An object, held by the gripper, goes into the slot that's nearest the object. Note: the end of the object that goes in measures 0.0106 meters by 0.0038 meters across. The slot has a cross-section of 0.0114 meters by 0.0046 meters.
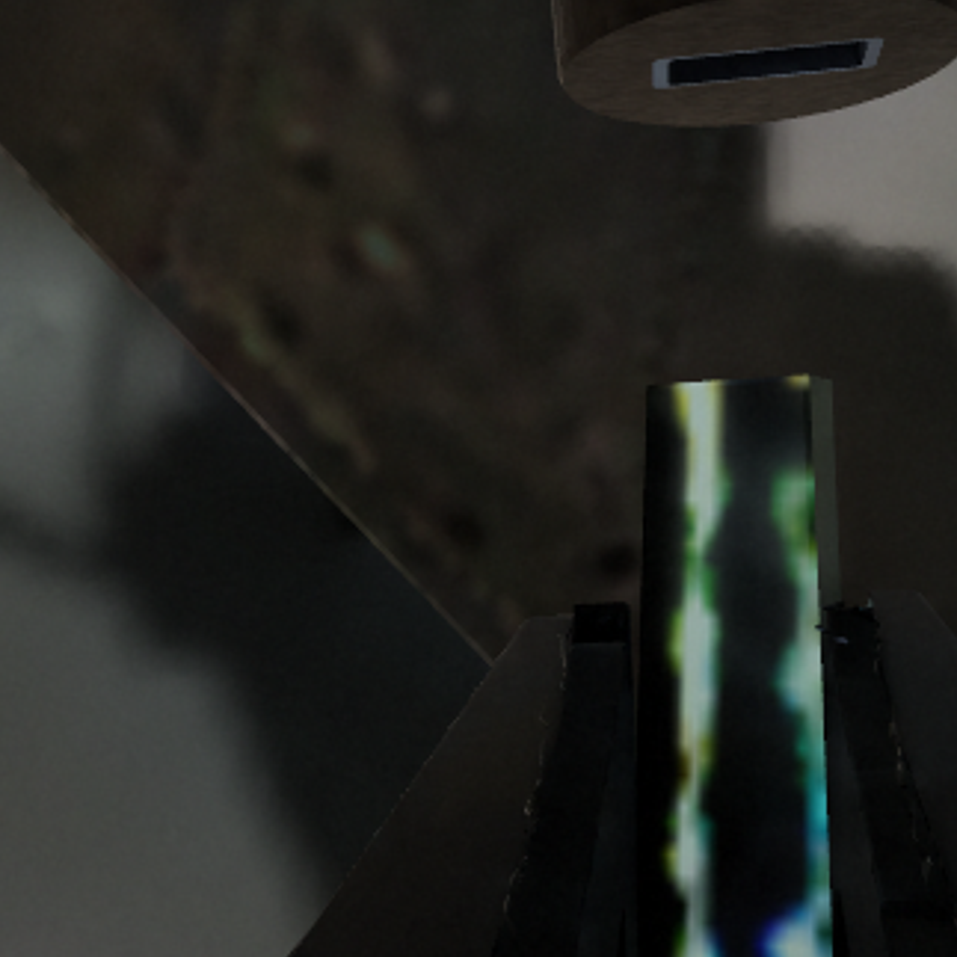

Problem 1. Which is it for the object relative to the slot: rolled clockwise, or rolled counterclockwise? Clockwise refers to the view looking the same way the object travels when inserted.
Counterclockwise
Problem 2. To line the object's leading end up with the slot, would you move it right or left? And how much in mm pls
Right, 3.7 mm
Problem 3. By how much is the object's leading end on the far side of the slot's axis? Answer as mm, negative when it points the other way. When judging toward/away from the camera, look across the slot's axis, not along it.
-0.5
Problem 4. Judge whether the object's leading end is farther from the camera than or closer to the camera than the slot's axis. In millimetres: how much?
Closer, 0.5 mm
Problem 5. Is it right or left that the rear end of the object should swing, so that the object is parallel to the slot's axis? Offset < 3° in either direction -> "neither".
Right
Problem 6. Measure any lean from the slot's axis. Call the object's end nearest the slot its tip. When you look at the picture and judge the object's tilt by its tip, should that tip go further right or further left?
The tip should go further left.
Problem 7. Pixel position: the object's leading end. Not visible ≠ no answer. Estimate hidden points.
(739, 382)
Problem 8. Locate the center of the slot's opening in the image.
(767, 63)
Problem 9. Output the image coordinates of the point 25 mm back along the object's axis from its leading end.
(742, 888)
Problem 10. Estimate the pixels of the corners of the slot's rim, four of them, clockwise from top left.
(668, 60), (869, 40), (861, 66), (667, 85)
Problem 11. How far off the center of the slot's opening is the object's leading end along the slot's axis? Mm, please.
17.8 mm
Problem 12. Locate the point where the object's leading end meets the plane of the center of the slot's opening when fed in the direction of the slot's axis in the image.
(702, 68)
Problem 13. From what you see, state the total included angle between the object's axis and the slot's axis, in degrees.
7°
